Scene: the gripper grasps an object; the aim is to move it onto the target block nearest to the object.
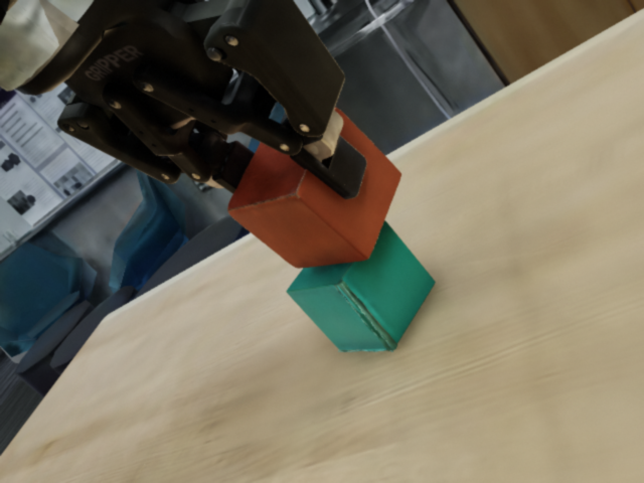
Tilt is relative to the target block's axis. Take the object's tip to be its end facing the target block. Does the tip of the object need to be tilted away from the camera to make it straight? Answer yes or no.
no

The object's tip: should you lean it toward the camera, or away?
toward

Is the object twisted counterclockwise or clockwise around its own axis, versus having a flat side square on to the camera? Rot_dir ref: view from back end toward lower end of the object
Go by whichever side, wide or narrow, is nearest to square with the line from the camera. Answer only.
Counterclockwise

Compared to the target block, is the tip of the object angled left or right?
Right.

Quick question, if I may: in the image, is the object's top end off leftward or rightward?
It is off 6° leftward.

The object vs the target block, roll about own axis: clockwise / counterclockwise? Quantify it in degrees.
4° counterclockwise

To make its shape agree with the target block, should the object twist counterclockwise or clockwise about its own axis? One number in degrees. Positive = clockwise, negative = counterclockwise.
4
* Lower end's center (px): (348, 222)
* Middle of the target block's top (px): (334, 255)
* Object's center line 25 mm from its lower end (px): (315, 192)
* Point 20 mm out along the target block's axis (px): (308, 226)
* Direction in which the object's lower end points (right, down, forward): [0.65, 0.56, 0.52]
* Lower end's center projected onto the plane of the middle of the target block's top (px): (358, 234)
